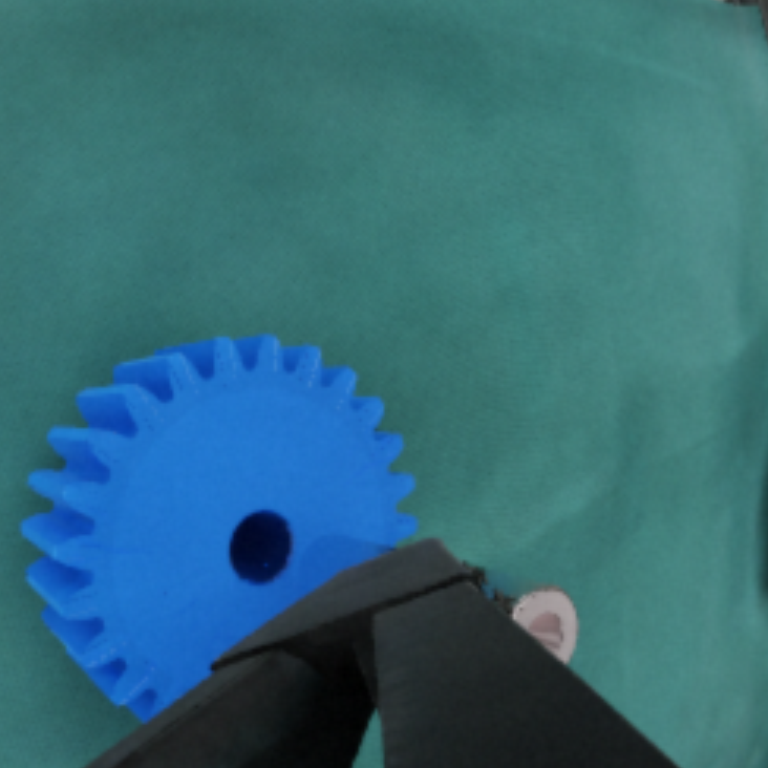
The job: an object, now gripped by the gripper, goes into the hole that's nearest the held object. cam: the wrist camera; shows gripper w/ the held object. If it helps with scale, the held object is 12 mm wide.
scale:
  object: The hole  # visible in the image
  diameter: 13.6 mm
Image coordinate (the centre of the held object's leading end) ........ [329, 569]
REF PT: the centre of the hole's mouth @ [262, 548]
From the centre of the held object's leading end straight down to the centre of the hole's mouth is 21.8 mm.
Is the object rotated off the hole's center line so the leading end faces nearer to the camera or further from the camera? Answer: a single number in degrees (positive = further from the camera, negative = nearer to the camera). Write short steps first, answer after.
If it were straight, the object would be seen about 38° from end-on
It's seen about 30° from end-on
Its rear end leans 38 - 30 = 8° nearer to the camera, so its leading end points further from the camera
Answer: 8
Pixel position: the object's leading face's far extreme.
[358, 578]
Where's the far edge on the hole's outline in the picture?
[290, 557]
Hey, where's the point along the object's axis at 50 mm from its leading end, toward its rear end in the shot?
[544, 638]
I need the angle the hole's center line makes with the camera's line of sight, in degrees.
32°
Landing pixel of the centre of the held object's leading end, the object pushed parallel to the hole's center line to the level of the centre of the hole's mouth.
[262, 546]
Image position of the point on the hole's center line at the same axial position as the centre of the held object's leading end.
[329, 570]
